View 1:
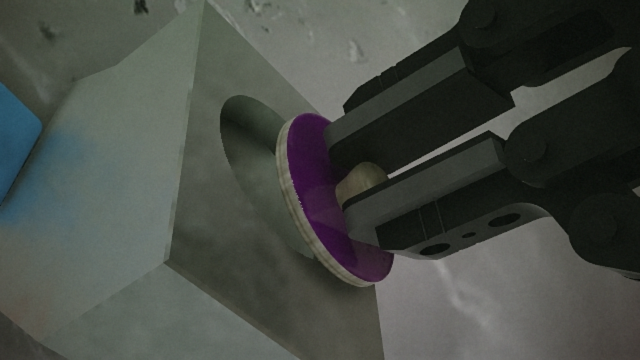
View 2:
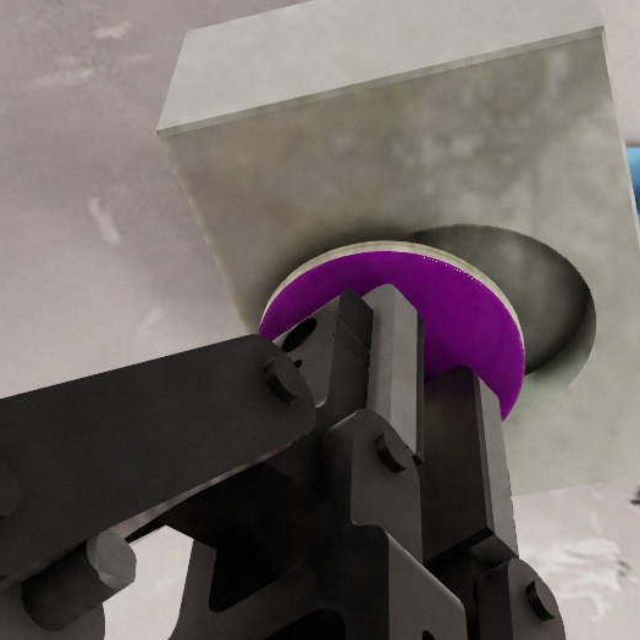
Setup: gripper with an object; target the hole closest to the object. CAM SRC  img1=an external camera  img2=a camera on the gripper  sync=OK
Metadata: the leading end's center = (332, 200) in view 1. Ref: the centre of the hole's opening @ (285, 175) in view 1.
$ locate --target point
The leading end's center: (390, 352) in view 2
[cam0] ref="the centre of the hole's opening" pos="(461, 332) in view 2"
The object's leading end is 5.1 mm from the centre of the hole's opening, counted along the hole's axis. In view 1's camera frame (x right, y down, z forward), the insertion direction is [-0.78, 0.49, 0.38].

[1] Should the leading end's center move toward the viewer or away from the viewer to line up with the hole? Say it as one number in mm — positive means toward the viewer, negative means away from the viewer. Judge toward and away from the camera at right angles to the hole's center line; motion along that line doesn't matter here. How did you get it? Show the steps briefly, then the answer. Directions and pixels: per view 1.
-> View 1: leading end at (332, 200), hole at (285, 175)
View 2: leading end at (390, 352), hole at (461, 332)
Let g be the gap along the axis, d the offset away from view 1's camera, and s the offset downward in view 1
s ≈ 10.7 mm
In view 1 it looks 6.1 mm out along the axis: 0.91 g + 0.41 d - 0.01 s = 6.1
In view 2 it looks -11.4 mm across the axis (right is positive): -0.43 d - 0.9 s = -11.4
Solving: g = 5.0 mm, d = 4.1 mm
Answer: 4.1
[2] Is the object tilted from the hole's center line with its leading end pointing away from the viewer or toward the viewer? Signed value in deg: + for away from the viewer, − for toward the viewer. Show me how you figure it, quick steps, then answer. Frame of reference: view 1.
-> If it were straight, the object would be seen about 68° from end-on
It's seen about 64° from end-on
Its rear end leans 68 - 64 = 4° toward the viewer, so its leading end points away from the viewer
Answer: 4
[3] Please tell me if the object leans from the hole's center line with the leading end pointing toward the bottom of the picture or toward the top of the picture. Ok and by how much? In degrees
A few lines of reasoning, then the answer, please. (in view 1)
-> Leading end at (332, 200)
10 mm back along its center line: (368, 183)
If it were straight, that would be at (367, 179)
The difference has a component of 3.7 px toward the bottom of the picture
At about 4.41 px/mm, that's 3.7 / 4.41 = 0.8 mm
Its rear end leans asin(0.8 / 10) = 5° that way, so its leading end points toward the top of the picture
Answer: 5° up
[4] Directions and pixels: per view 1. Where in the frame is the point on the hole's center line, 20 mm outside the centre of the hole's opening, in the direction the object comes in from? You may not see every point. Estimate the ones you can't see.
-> (354, 131)
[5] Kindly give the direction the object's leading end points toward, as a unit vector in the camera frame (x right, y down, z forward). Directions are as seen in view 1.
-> [-0.80, 0.40, 0.45]
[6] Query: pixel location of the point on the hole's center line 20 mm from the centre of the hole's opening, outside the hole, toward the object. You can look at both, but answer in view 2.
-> (466, 419)
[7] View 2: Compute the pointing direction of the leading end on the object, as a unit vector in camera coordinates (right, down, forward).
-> [0.08, -0.52, 0.85]
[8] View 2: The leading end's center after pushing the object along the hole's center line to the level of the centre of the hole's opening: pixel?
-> (390, 331)
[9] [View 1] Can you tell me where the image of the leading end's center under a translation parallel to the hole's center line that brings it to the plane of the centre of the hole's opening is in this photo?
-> (315, 211)
